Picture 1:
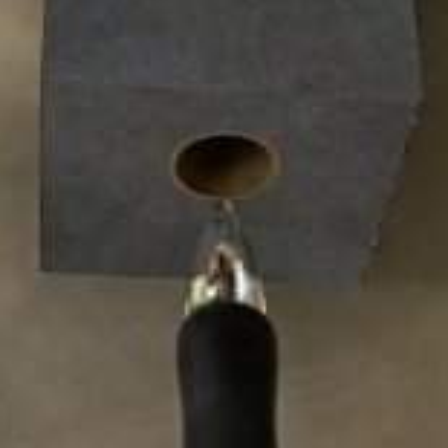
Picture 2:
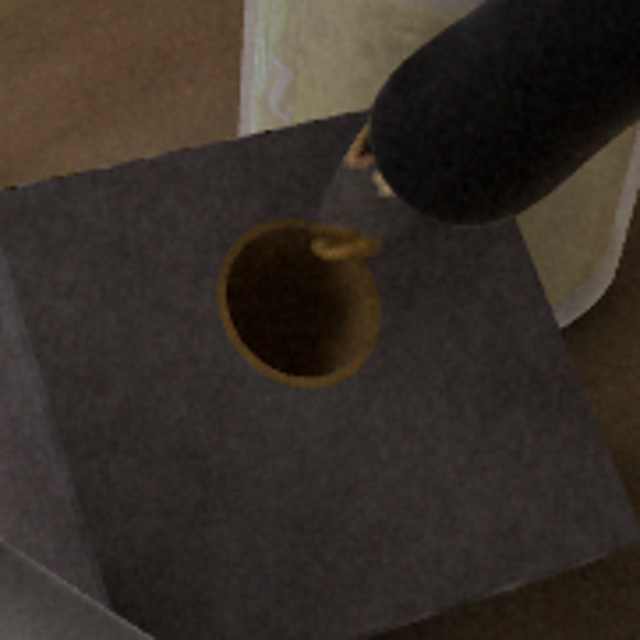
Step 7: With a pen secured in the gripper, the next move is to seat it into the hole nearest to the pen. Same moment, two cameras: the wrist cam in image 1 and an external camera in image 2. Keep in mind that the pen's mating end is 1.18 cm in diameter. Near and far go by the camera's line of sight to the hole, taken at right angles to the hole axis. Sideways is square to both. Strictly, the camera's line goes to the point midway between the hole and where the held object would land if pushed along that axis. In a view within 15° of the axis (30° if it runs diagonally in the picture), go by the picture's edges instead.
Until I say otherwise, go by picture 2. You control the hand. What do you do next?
Tilt the pen's back end 3 degrees toward the bottom of the picture, pivoting on its leading end. Shift the pen 2.8 mm toward the bottom of the picture. Then push it straight in.
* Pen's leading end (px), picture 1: (222, 206)
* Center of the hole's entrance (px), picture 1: (224, 167)
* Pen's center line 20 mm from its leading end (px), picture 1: (226, 340)
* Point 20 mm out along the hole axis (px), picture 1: (227, 300)
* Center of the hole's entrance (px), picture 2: (299, 301)
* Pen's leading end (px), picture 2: (325, 243)
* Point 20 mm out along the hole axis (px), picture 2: (424, 232)
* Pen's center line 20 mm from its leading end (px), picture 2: (458, 139)
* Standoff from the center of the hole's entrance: 8.2 mm
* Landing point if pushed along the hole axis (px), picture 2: (280, 271)
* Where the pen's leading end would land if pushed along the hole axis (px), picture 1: (221, 153)
